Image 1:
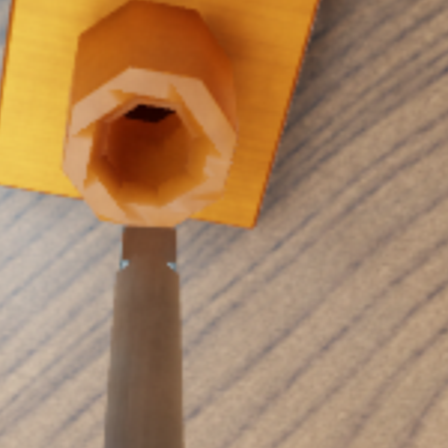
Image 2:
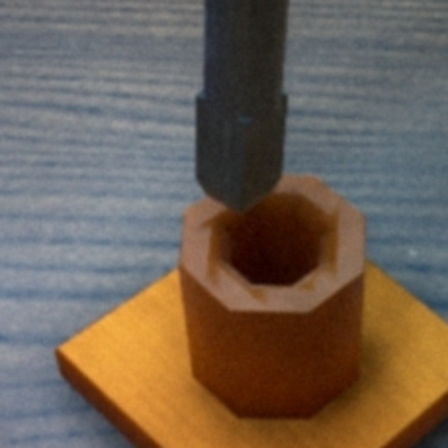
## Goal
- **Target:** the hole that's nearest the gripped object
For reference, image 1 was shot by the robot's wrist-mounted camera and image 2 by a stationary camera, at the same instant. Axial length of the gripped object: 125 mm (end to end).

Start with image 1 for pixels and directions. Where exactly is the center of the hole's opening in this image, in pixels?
x=148, y=152
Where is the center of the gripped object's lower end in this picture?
x=148, y=245
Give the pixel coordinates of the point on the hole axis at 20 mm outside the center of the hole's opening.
x=148, y=215
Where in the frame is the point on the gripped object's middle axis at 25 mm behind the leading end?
x=146, y=314
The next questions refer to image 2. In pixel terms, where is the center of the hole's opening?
x=274, y=239
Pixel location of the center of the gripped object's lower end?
x=238, y=194
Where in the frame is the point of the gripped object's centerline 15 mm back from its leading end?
x=242, y=101
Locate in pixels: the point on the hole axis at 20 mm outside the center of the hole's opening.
x=271, y=139
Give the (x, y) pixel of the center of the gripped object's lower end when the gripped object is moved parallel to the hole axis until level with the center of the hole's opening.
x=243, y=270
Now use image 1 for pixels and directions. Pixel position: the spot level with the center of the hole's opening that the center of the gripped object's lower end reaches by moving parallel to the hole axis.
x=148, y=195
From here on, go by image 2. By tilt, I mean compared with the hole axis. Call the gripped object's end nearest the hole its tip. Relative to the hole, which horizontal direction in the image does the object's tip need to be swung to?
Right
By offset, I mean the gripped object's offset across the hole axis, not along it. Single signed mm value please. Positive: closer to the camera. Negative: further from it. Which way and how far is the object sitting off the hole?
5.6
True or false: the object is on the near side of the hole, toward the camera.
True
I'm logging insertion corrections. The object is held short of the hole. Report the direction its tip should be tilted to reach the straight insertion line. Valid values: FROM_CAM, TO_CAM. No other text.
FROM_CAM
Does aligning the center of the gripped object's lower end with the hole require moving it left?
No
